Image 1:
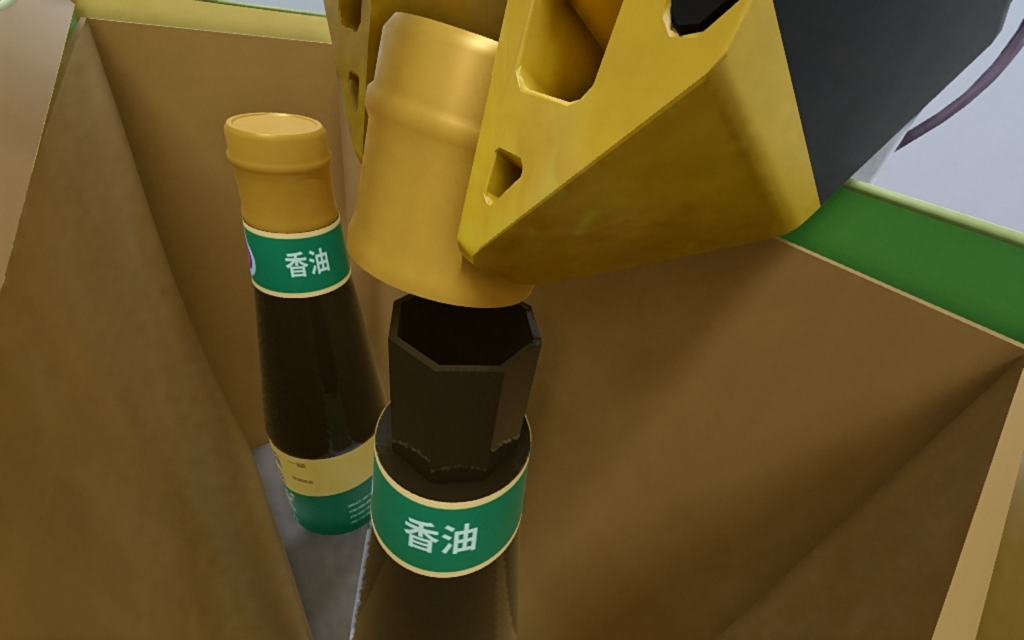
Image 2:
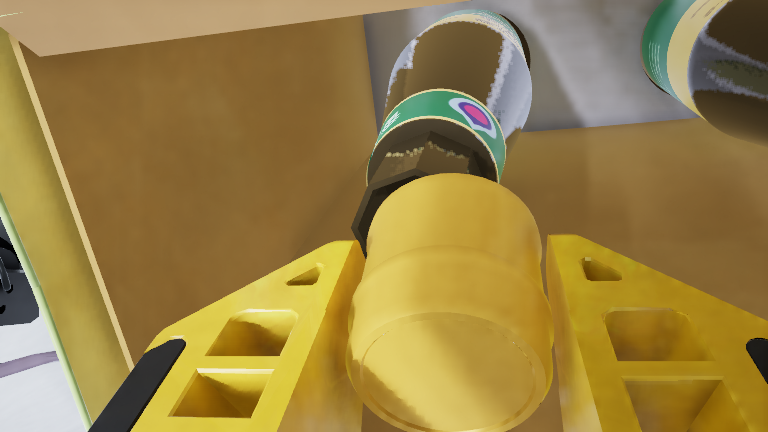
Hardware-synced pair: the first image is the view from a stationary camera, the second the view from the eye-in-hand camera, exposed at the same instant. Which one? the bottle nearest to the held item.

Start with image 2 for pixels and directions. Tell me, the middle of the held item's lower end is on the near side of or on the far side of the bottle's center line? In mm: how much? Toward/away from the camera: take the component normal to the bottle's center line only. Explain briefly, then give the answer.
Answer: Image 2: leading end at (452, 245), bottle at (414, 231)
Image 1: leading end at (444, 261), bottle at (466, 320)
Let g be the gap along the axis, d the offset away from image 2's camera, and s the offset to the right in image 2
s ≈ 8.2 mm
In image 2 it looks 0.1 mm out along the axis: 0.42 g + 0.9 d - 0.07 s = 0.1
In image 1 it looks 10.4 mm out along the axis: 0.8 g + 0.17 d + 0.58 s = 10.4
Solving: g = 7.7 mm, d = -2.8 mm
=> 2.8 mm to the near side
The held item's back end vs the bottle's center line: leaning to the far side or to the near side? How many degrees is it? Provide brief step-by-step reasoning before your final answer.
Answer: If it were straight, the held item would be seen about 25° from end-on
It's seen about 38° from end-on
Its back end leans 38 - 25 = 13° to the far side, so its leading end points to the near side
=> 13° to the far side
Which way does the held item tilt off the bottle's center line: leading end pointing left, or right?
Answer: left
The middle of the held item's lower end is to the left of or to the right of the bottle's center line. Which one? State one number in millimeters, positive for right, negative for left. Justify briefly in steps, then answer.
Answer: Leading end at (452, 245), bottle at (414, 231)
Gap along the axis ≈ 7.7 mm
Pushed straight on, it lands at (455, 229)
Its miss has a component of 38.8 px right
Scale that way ≈ 4.71 px/mm
Offset = 38.8 / 4.71 = 8.2 mm
=> 8.2
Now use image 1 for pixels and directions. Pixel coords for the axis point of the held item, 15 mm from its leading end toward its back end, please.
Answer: (465, 179)
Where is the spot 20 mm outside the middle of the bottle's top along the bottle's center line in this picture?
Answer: (476, 217)
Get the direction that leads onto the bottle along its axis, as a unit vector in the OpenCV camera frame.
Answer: [-0.13, 0.80, 0.59]
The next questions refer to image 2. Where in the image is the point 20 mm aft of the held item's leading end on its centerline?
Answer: (449, 317)
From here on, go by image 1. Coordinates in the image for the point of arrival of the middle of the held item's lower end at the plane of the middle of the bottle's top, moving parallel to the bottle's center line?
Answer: (443, 296)
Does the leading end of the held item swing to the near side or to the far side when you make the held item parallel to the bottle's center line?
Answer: far side
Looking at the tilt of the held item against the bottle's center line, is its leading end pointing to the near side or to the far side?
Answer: near side
